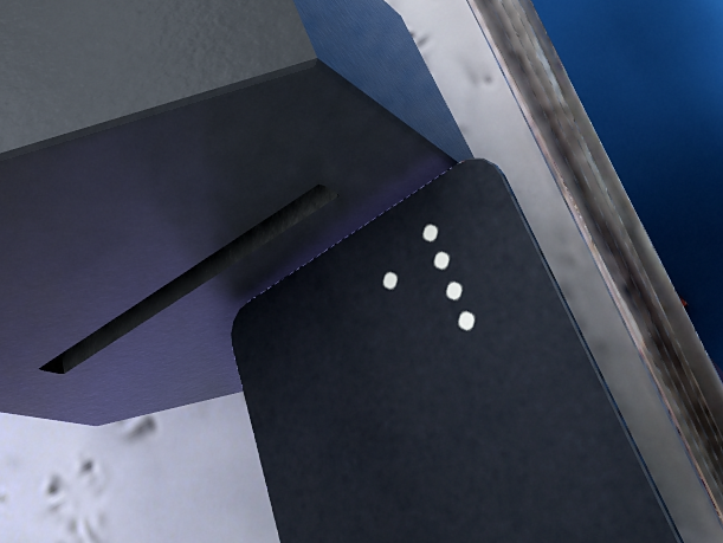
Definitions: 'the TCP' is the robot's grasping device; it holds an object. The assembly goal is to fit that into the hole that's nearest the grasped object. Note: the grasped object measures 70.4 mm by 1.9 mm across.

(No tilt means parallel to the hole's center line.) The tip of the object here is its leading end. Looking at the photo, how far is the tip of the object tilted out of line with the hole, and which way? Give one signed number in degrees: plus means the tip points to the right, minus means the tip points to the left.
2°

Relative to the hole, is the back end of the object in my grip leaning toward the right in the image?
No

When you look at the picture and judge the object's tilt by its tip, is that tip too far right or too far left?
The tip is too far right.

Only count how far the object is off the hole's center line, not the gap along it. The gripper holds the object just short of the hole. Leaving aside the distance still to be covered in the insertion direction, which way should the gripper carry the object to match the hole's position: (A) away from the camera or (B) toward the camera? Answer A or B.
A

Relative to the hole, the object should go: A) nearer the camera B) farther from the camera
B

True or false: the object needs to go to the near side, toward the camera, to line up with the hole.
False

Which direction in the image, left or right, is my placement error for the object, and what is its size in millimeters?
Right, 34.9 mm

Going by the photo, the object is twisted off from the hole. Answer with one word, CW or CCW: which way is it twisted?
CCW
